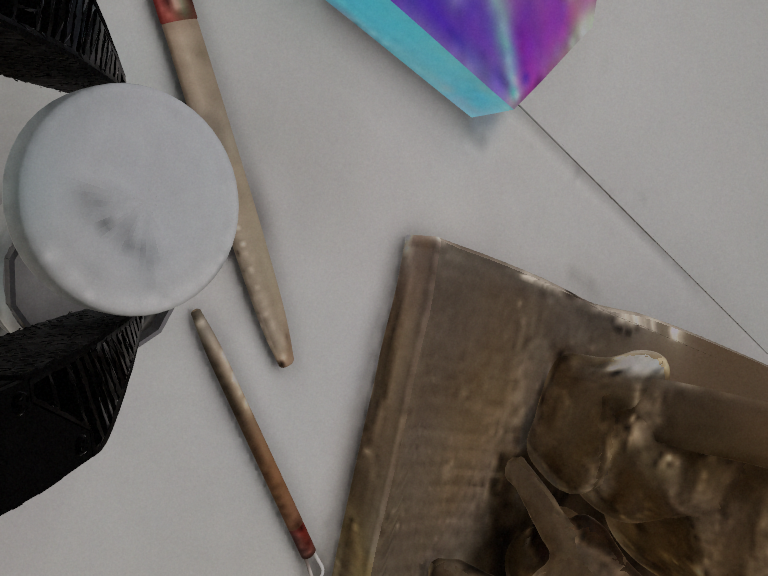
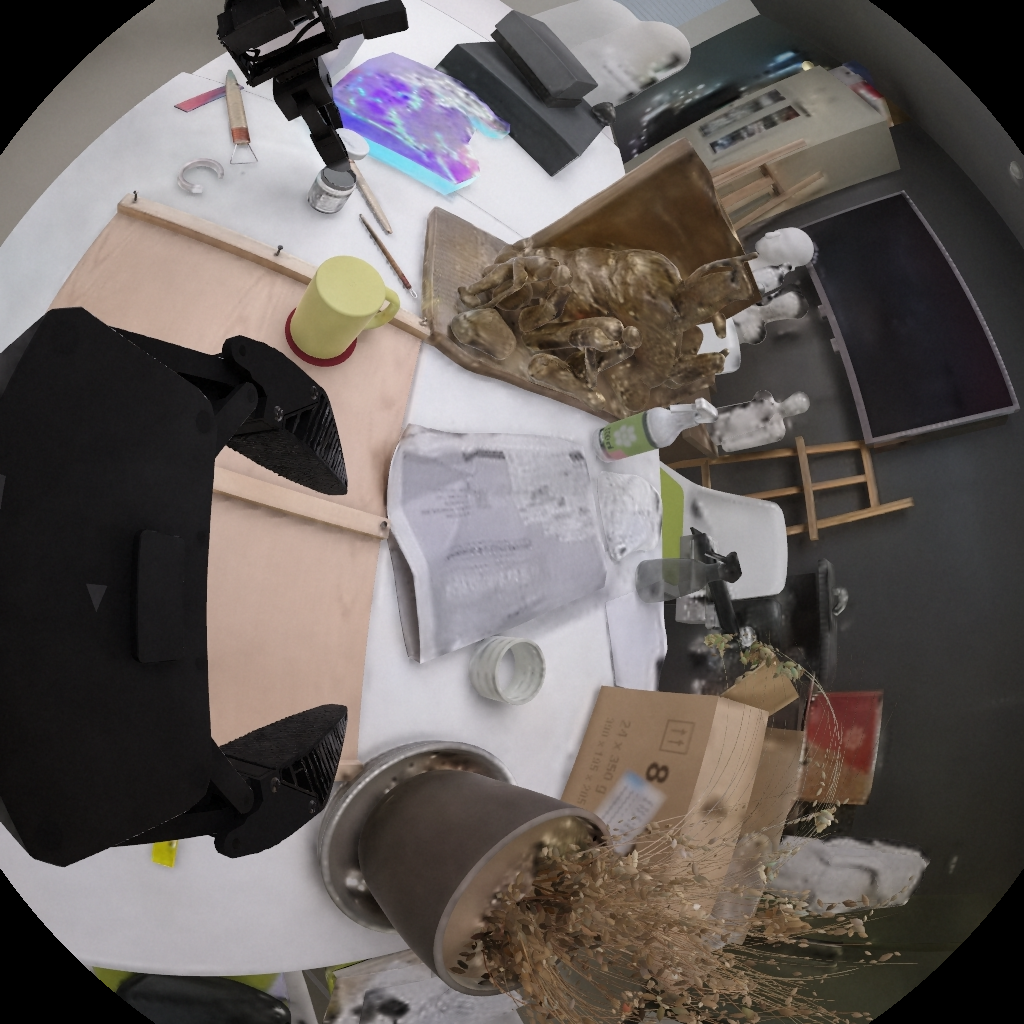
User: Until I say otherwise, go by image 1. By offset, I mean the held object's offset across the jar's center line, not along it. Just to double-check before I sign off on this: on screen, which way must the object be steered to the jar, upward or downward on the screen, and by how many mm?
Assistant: Downward, 23.0 mm
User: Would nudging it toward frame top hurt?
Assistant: Yes
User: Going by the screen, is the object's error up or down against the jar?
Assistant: The error is up on the screen.
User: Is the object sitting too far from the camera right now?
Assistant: No
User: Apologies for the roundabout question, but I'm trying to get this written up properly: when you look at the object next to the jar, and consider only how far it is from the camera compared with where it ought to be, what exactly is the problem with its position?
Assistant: It's too close to the camera
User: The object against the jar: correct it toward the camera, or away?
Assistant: away
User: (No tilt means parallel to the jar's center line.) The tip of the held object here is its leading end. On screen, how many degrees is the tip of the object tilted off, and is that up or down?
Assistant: 2°, down
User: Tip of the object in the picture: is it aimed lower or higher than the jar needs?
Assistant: lower
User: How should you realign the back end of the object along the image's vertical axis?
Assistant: Tilt it down
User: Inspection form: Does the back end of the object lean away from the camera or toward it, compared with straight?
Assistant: The back end leans 8° away from the camera.
